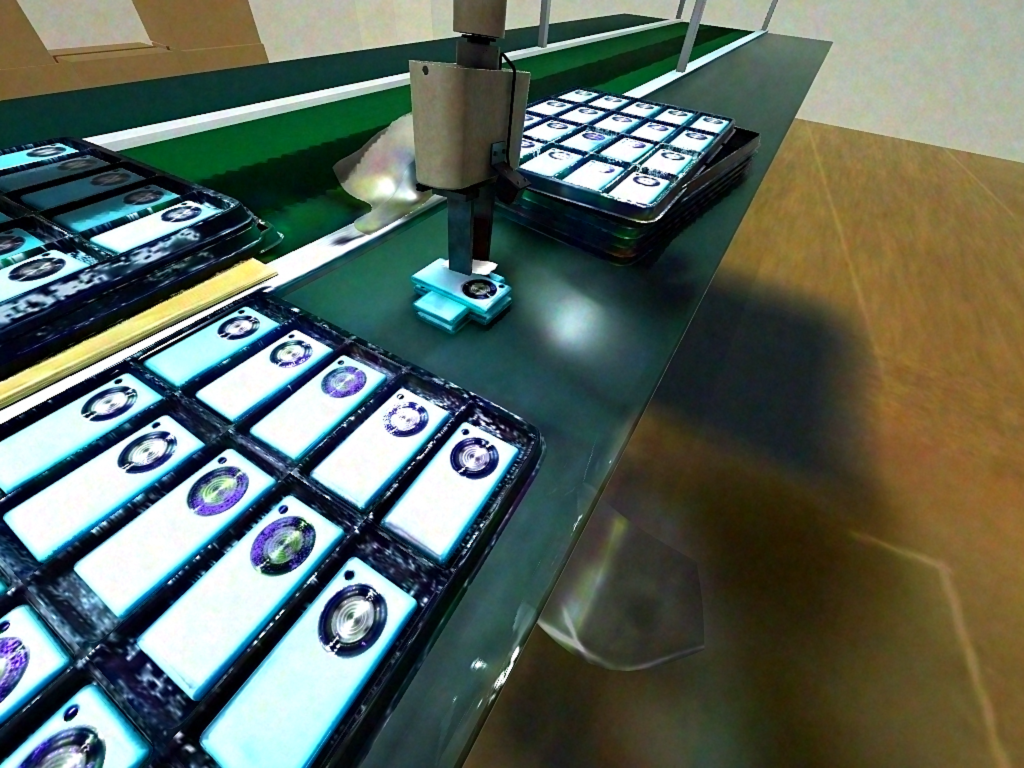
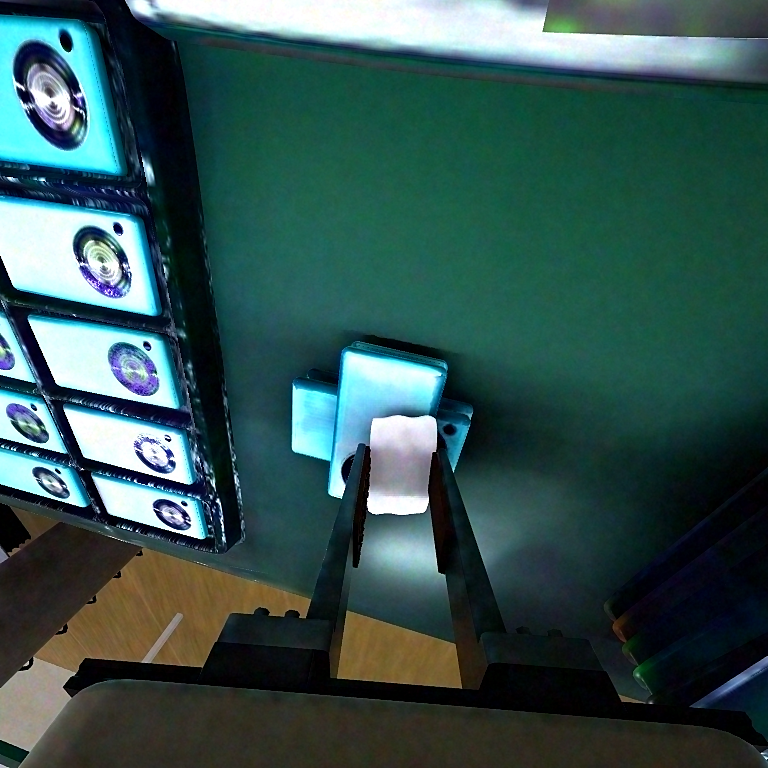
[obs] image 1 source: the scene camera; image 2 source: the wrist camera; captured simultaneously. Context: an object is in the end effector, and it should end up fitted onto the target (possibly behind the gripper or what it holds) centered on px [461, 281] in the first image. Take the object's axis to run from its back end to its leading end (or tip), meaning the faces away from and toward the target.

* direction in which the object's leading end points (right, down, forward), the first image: [-0.01, 0.80, 0.60]
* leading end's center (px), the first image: (469, 266)
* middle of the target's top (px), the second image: (377, 444)
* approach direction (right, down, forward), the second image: [0.19, -0.41, 0.89]
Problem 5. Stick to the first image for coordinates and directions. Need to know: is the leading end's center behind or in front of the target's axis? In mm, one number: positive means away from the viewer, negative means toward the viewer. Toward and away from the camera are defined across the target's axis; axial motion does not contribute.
11.7
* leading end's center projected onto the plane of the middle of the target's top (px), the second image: (403, 452)
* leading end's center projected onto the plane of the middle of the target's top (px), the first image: (470, 275)
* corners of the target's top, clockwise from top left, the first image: (410, 275), (440, 256), (511, 286), (484, 309)
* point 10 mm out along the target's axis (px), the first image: (460, 273)
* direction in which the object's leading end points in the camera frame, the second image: [0.03, -0.31, 0.95]
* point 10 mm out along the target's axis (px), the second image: (374, 455)
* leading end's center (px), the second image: (401, 465)
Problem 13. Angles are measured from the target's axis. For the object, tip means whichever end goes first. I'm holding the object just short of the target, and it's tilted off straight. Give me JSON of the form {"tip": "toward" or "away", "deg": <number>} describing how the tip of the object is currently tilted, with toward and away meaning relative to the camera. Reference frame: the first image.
{"tip": "toward", "deg": 11}
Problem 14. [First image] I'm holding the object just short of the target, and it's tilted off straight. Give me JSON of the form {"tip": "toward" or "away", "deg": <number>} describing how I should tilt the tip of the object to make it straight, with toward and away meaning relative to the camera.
{"tip": "away", "deg": 11}
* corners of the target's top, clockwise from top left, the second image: (341, 350), (446, 373), (406, 517), (327, 496)
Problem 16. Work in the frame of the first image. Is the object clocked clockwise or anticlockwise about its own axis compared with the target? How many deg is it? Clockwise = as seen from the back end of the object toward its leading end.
anticlockwise, 6 degrees
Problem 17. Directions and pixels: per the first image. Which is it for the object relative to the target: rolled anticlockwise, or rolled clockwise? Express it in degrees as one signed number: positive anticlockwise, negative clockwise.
6
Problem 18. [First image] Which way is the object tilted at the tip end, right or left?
Right
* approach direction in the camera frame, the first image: [-0.06, 0.67, 0.74]
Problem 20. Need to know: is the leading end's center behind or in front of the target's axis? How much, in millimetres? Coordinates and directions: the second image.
behind, 0.5 mm
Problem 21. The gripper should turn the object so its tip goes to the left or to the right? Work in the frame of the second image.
So the tip goes to the right.
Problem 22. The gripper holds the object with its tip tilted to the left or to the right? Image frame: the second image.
The tip is tilted to the left.
